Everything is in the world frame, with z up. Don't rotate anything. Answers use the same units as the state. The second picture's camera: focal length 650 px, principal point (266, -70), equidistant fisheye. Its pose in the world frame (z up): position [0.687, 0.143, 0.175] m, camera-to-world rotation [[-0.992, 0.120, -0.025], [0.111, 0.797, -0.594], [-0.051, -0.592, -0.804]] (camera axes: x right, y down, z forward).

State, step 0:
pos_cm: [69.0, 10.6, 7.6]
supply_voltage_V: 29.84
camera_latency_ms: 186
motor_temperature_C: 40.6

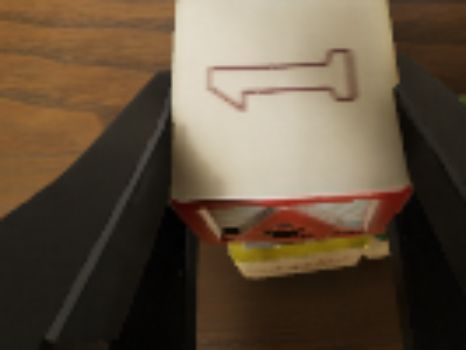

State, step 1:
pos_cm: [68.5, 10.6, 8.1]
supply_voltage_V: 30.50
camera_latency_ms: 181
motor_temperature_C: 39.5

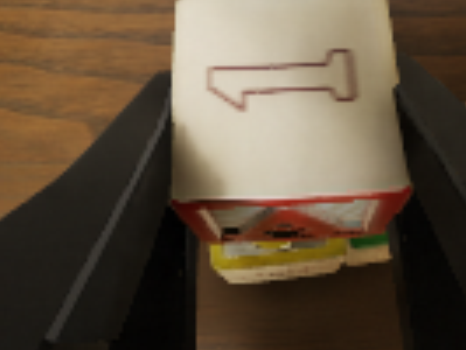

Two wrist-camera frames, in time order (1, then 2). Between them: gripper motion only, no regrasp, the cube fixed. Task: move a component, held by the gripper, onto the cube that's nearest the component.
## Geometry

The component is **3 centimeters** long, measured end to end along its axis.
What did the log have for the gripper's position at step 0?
[69.0, 10.6, 7.6]
